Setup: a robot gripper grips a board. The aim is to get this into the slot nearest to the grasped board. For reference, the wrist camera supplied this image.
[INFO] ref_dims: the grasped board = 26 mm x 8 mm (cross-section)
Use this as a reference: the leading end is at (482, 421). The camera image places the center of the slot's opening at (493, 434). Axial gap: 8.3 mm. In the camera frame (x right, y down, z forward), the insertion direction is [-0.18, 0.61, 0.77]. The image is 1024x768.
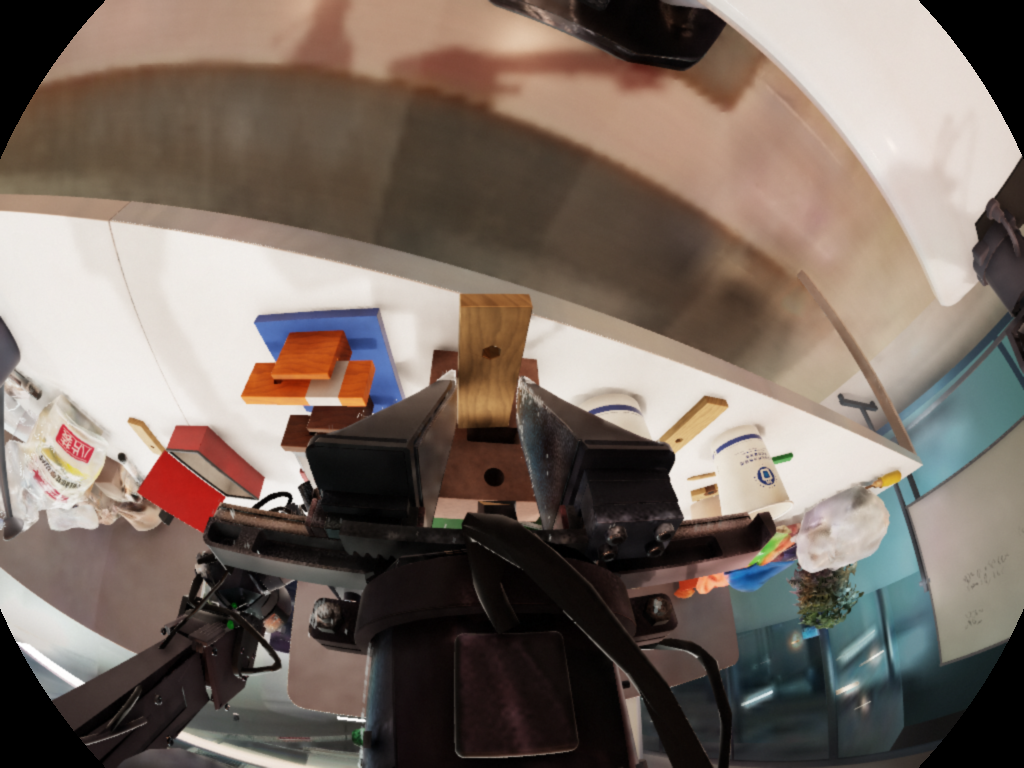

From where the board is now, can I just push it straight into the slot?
Not yet. Tilt the board's rear end 3.7° right, pivoting on its leading end. Turn it 5.2° clockwise, as seen from its rear end. Move the board 7.3 mm right. Then slide it straight in.
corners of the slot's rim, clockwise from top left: (467, 424), (519, 428), (520, 444), (466, 441)
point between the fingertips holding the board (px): (487, 381)
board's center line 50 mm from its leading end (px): (489, 355)
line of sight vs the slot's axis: 31.6°
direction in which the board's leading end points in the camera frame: [-0.12, 0.62, 0.78]
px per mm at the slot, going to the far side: 1.6
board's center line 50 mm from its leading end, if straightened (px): (497, 357)
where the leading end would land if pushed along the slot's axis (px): (480, 429)
